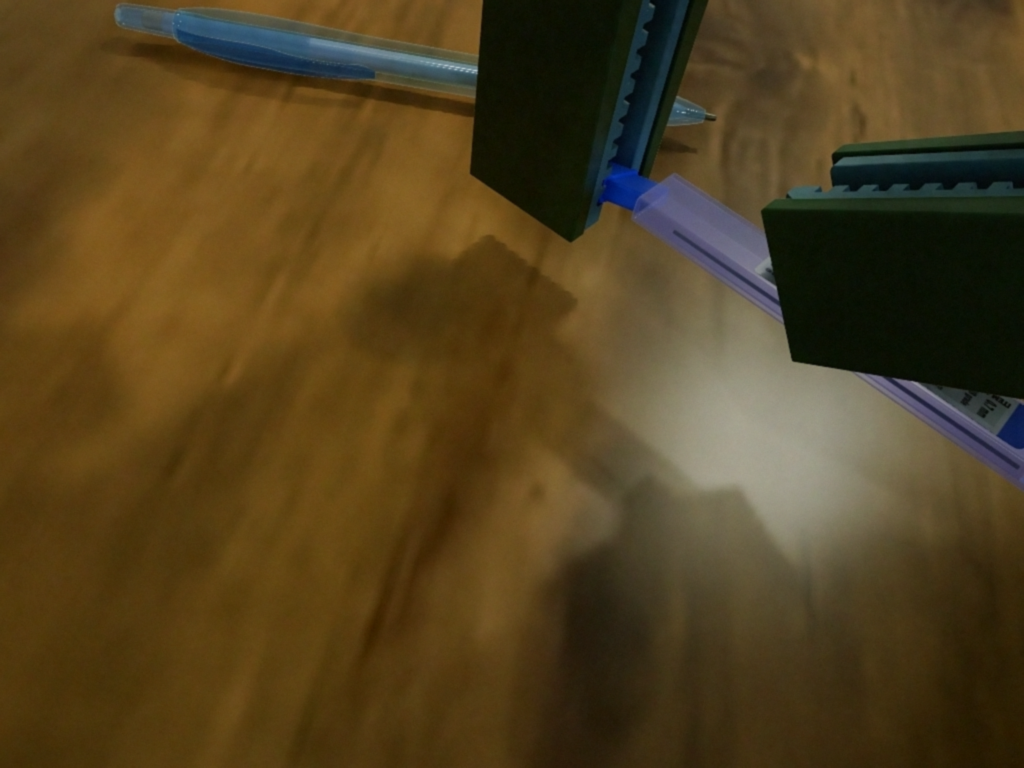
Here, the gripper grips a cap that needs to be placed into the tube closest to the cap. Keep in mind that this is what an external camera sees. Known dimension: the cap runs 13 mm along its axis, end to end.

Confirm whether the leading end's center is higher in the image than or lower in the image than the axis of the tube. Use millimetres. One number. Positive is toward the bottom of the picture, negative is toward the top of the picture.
0.5

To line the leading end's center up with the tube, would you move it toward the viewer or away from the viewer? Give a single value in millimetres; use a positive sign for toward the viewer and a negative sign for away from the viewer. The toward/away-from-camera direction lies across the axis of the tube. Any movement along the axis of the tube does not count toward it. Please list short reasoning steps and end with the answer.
Leading end at (654, 200), tube at (652, 195)
Gap along the axis ≈ 0.9 mm
Pushed straight in, it lands at (658, 203)
Its miss has a component of 8.5 px away from the viewer
Scale that way ≈ 2.02 px/mm
Offset = 8.5 / 2.02 = 4.2 mm
Answer: 4.2

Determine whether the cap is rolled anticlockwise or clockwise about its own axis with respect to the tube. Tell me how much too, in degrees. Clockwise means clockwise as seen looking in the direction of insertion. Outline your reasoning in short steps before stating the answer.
Across its leading end, its midline runs from (651, 210) to (656, 190)
Matched to the tube, that would run from (653, 209) to (654, 191)
So it's rolled about 19° anticlockwise
Answer: 19° anticlockwise

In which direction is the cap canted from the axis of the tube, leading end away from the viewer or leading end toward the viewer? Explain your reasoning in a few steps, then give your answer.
Leading end at (654, 200)
10 mm back along its center line: (606, 181)
If it were straight, that would be at (608, 169)
The difference has a component of 3.2 px away from the viewer
At about 2.24 px/mm, that's 3.2 / 2.24 = 1.4 mm
Its back end leans asin(1.4 / 10) = 8° that way, so its leading end points toward the viewer
Answer: toward

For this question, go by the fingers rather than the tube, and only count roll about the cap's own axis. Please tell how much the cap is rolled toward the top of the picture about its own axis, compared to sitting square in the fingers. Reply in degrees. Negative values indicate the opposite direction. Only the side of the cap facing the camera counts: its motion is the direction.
18

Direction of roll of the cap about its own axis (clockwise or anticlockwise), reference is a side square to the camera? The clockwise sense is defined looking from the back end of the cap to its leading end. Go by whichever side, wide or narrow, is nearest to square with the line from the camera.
clockwise
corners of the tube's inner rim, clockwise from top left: (638, 199), (672, 174), (666, 192), (632, 216)
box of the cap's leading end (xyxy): [636, 186, 671, 214]
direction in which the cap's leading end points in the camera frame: [0.75, 0.43, -0.51]
